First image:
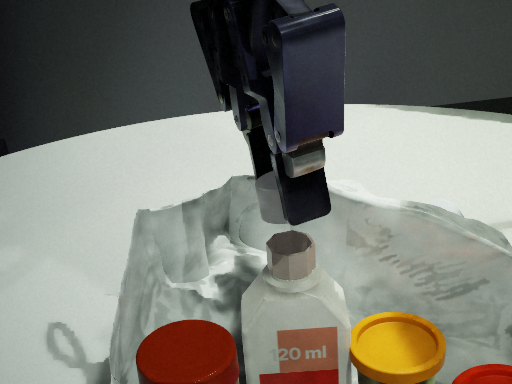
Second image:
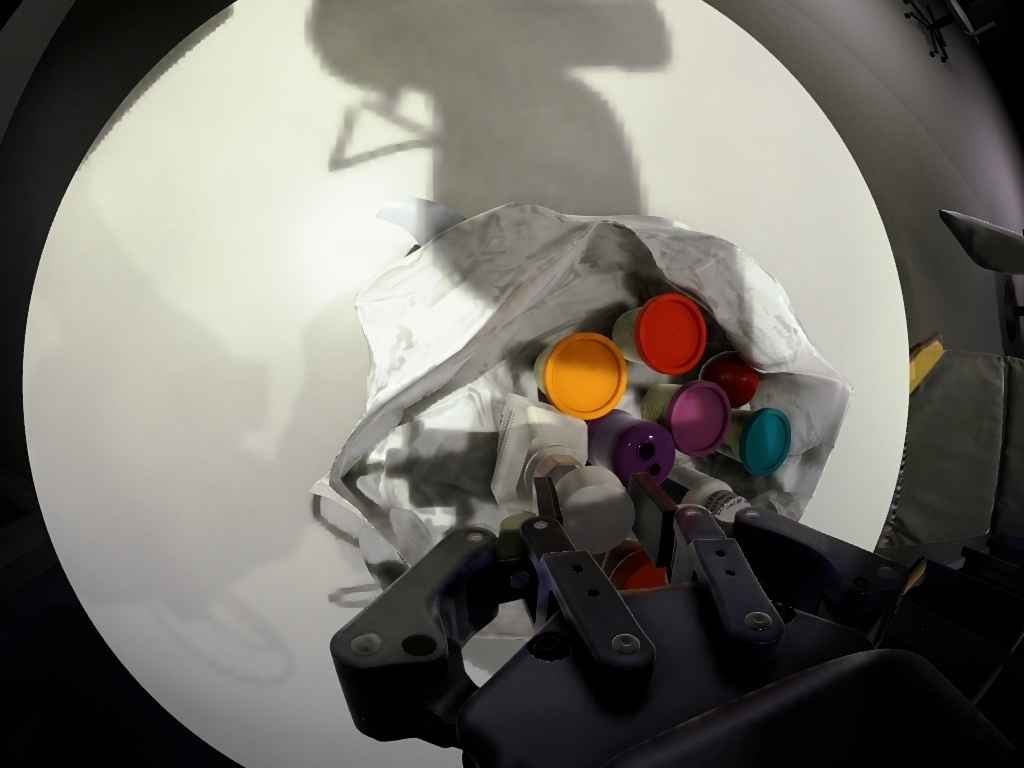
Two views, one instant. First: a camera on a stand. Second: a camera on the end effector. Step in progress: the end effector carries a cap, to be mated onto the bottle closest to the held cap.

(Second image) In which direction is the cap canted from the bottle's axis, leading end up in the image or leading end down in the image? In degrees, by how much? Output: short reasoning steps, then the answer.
Leading end at [587, 500]
10 mm back along its center line: [592, 511]
If it were straight, that would be at [597, 509]
The difference has a component of 2.0 px down in the image
At about 2.43 px/mm, that's 2.0 / 2.43 = 0.8 mm
Its tail end leans asin(0.8 / 10) = 5° that way, so its leading end points up in the image
=> up, 5 degrees
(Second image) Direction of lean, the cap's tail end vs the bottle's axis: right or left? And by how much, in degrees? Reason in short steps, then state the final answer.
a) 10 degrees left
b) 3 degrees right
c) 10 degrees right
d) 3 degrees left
Leading end at [587, 500]
10 mm back along its center line: [592, 511]
If it were straight, that would be at [597, 509]
The difference has a component of 4.1 px left
At about 2.46 px/mm, that's 4.1 / 2.46 = 1.7 mm
Its tail end leans asin(1.7 / 10) = 10° that way, so its leading end points right
=> a
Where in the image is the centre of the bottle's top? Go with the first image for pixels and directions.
[290, 242]
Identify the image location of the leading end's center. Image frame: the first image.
[291, 210]
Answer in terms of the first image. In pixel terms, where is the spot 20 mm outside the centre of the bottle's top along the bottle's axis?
[288, 208]
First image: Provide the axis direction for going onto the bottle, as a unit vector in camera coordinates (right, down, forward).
[0.07, 0.88, 0.47]
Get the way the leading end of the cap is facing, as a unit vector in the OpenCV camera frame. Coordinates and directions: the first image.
[0.20, 0.92, 0.35]
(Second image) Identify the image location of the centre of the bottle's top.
[567, 487]
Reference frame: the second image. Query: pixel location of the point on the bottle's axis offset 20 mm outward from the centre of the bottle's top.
[582, 502]
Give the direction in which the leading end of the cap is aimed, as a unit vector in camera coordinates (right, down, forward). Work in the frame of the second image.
[-0.02, -0.16, 0.99]
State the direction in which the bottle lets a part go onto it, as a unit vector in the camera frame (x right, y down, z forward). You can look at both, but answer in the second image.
[-0.19, -0.08, 0.98]
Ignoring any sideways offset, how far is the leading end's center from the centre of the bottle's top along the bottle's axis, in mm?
19.7 mm
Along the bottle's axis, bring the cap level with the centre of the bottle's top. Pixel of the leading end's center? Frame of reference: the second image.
[572, 486]
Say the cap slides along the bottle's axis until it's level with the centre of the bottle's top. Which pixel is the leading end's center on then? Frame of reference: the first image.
[293, 244]
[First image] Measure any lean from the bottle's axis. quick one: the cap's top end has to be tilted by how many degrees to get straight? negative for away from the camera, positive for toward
+8°
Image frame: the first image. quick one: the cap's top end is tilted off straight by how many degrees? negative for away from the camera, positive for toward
-8°
